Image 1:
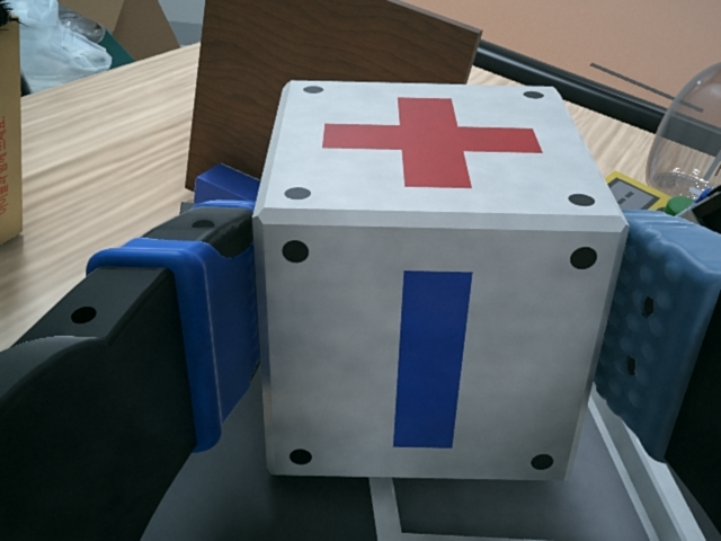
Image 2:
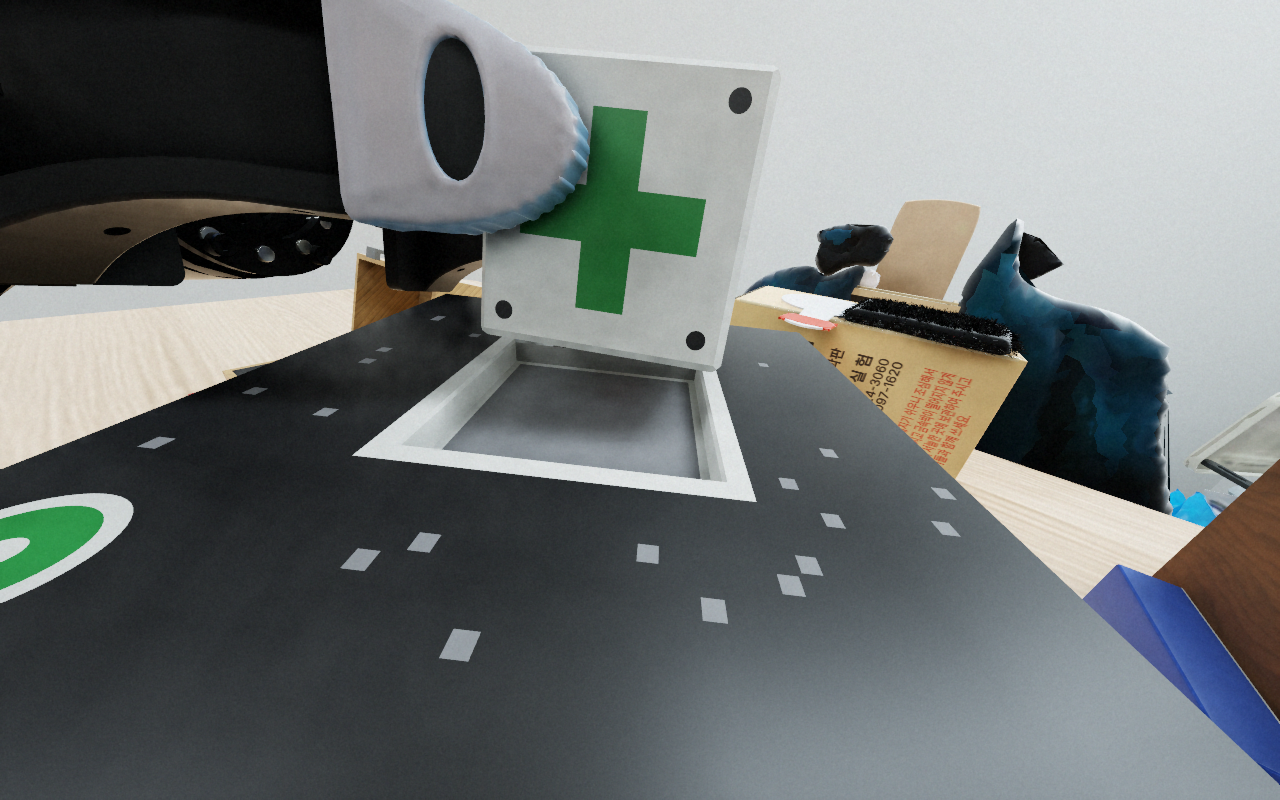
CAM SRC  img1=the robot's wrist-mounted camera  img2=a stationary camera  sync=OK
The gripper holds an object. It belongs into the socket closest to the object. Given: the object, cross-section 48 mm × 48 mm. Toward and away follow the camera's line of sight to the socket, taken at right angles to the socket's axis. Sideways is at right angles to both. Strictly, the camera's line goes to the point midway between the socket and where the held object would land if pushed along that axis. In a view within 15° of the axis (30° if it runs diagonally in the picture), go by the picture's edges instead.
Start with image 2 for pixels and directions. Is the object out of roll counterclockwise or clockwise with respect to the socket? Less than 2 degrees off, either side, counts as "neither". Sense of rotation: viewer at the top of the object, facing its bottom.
Clockwise
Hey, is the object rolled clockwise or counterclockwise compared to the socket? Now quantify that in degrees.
Clockwise, 7 degrees
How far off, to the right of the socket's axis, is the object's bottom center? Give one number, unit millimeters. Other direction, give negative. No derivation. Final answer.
6
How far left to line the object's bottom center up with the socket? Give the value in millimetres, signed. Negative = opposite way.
6
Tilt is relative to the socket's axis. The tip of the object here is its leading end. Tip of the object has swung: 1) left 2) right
1
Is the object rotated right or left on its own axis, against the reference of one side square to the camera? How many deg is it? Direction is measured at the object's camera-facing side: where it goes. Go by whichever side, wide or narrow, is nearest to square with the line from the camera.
Left, 11 degrees
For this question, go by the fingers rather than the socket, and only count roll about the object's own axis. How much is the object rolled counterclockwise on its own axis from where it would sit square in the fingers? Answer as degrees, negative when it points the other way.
1
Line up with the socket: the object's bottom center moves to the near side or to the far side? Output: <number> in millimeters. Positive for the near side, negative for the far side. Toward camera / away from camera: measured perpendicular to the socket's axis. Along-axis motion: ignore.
19
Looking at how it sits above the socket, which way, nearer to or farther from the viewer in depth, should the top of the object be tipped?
Toward the viewer
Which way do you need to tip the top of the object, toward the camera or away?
toward
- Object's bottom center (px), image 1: x=412, y=382
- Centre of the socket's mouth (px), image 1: x=511, y=425
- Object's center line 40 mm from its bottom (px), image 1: x=427, y=185
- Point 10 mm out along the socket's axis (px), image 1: x=528, y=386
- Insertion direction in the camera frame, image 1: [-0.21, 0.81, 0.55]
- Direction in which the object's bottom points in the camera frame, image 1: [-0.02, 0.84, 0.55]
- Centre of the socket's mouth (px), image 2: x=589, y=390
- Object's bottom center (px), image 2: x=619, y=339
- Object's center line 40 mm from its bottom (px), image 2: x=642, y=160
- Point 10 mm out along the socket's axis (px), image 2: x=591, y=345
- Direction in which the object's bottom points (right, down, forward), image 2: [-0.14, 0.95, 0.29]
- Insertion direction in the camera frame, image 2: [-0.09, 0.88, 0.46]
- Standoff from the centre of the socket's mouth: 5 mm
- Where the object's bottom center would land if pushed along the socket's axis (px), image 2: x=618, y=358
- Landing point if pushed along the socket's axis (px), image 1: x=405, y=402
